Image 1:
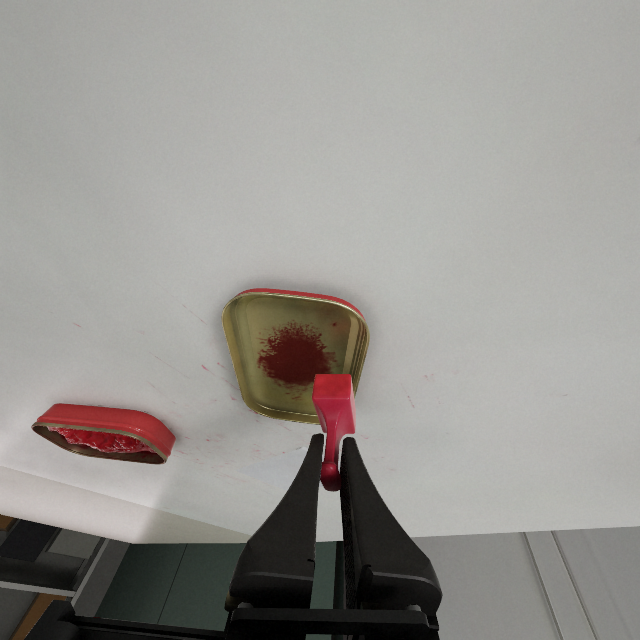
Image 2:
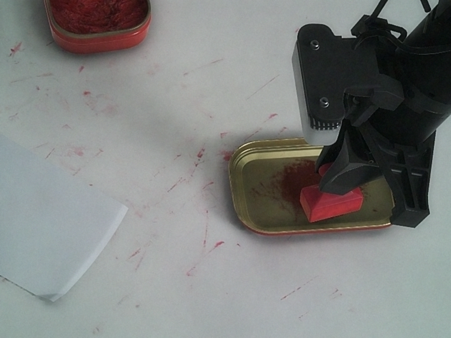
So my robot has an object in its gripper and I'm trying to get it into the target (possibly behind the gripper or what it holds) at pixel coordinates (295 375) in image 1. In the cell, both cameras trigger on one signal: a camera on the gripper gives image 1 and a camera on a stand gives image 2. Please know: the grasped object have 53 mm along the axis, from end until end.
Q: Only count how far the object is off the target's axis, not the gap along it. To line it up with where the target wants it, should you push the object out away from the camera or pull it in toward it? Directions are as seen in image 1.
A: Push out
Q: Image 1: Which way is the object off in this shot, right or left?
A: It's off to the right.
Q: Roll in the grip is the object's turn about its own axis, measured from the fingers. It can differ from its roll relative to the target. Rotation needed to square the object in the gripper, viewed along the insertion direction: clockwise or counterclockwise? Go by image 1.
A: Clockwise
